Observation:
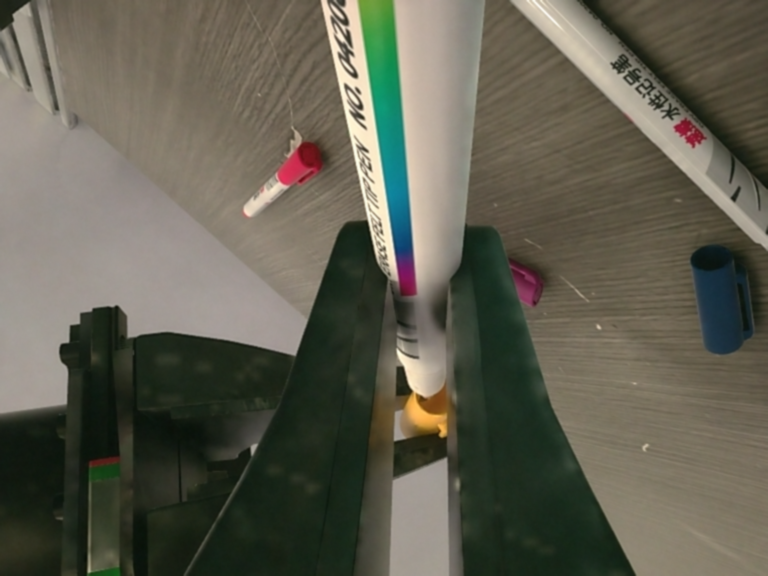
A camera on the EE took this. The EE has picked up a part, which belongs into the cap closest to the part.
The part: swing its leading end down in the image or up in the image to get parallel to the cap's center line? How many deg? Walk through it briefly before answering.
Leading end at x=427, y=394
50 mm back along its center line: x=423, y=321
If it were straight, that would be at x=464, y=325
The difference has a component of 4.3 px up in the image
At about 6.03 px/mm, that's 4.3 / 6.03 = 0.7 mm
Its back end leans asin(0.7 / 50) = 1° that way, so its leading end points down in the image
So: Up, 1°

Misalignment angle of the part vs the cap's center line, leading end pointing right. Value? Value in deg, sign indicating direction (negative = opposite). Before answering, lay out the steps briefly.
Leading end at x=427, y=394
50 mm back along its center line: x=423, y=321
If it were straight, that would be at x=464, y=325
The difference has a component of 40.9 px left
At about 6.34 px/mm, that's 40.9 / 6.34 = 6.5 mm
Its back end leans asin(6.5 / 50) = 7° that way, so its leading end points right
So: +7
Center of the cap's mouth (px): x=436, y=394
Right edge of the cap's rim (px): x=455, y=394
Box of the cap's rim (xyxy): [417, 375, 455, 413]
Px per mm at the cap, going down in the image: 4.2

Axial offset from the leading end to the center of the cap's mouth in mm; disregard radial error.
Hard to tell when looking along the axis: about 0 to 10 mm. A side view would settle it.
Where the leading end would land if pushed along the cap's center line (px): x=426, y=395
